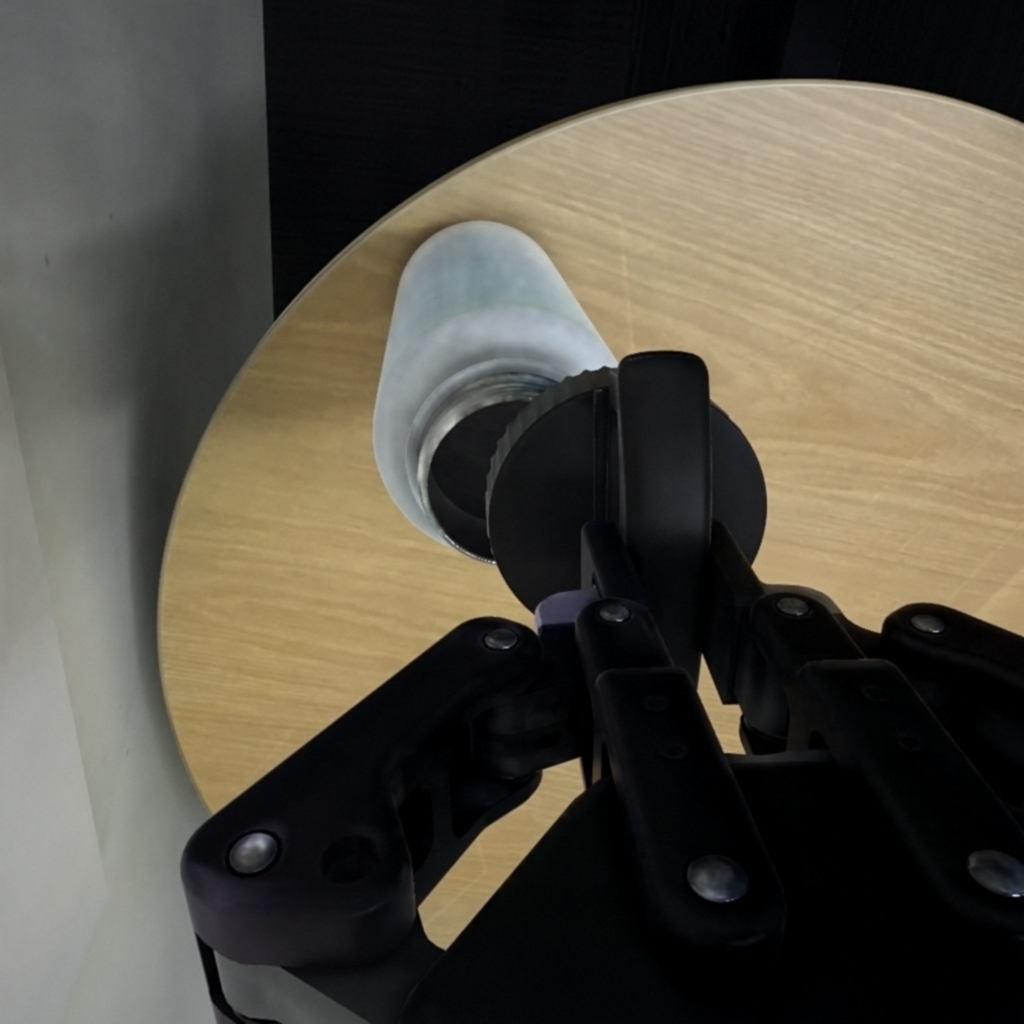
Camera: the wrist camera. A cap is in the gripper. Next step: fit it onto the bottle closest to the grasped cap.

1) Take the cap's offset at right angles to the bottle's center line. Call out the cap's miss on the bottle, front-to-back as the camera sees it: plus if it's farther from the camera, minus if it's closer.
-3 mm

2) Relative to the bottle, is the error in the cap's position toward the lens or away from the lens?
Toward the lens

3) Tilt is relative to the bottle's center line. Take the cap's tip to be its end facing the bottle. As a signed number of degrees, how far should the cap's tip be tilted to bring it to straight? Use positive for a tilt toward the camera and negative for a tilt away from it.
+7°

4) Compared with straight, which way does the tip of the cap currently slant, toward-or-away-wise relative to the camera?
Away from the camera

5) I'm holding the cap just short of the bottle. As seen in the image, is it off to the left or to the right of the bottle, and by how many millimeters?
To the right, 26 mm

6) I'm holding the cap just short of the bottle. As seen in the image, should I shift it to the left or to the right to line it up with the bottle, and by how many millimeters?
To the left, 26 mm

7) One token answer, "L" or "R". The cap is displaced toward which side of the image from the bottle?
R
